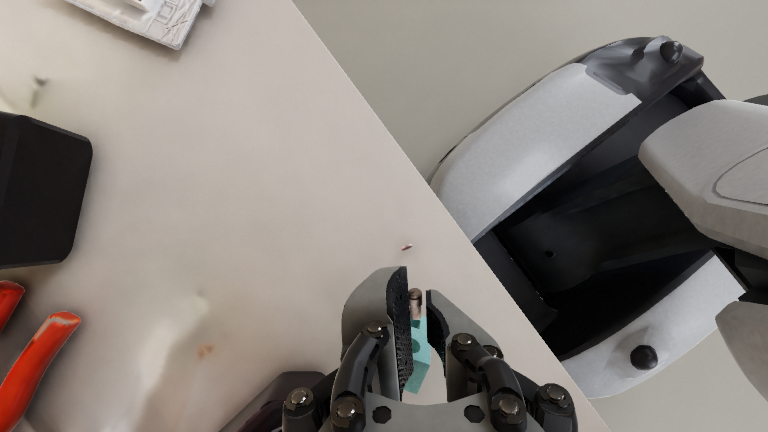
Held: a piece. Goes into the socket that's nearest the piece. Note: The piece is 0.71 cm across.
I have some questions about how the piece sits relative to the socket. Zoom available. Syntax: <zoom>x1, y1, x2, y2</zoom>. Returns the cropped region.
<zoom>350, 280, 470, 400</zoom>
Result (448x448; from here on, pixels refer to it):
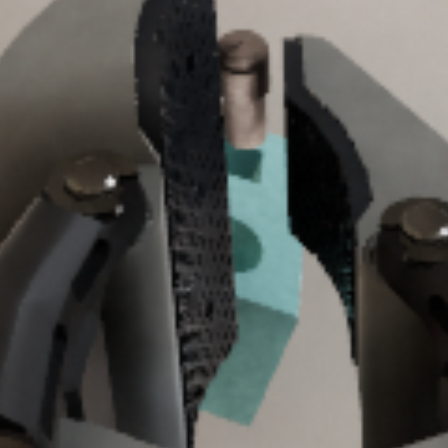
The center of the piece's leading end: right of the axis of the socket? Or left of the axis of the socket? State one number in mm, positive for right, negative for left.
-3
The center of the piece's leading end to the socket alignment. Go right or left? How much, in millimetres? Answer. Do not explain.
right, 3 mm
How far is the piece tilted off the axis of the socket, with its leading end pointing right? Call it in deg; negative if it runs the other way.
18
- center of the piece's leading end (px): [246, 138]
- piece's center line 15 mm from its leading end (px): [241, 49]
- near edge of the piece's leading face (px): [241, 152]
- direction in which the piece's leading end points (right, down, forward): [0.08, 0.90, 0.43]
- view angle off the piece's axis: 49°
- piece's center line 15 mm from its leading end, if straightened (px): [279, 53]
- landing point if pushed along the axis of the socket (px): [204, 245]
